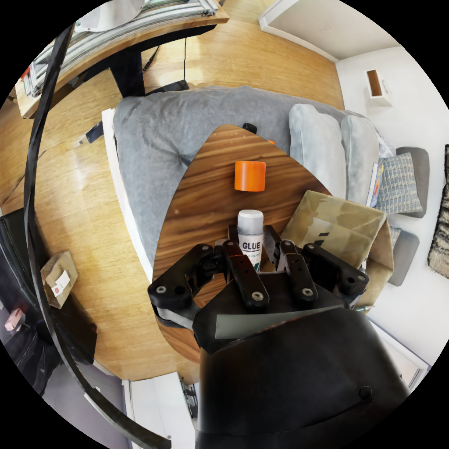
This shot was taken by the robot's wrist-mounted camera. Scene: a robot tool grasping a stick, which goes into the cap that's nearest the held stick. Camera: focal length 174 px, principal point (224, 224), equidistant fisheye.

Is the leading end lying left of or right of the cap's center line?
right

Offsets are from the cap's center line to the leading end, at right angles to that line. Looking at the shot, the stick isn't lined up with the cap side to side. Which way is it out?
Right
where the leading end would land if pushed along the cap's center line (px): (252, 189)
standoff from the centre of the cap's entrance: 21.2 mm
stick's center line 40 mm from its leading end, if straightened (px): (248, 249)
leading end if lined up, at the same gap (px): (248, 211)

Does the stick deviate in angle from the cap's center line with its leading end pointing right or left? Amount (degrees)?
left, 1 degree

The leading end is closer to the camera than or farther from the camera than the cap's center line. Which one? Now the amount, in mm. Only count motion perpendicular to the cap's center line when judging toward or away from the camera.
Hard to tell from this view: probably between 7.0 mm closer and 23.0 mm farther. A closer look or another angle would help.
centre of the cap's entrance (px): (249, 189)
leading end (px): (250, 211)
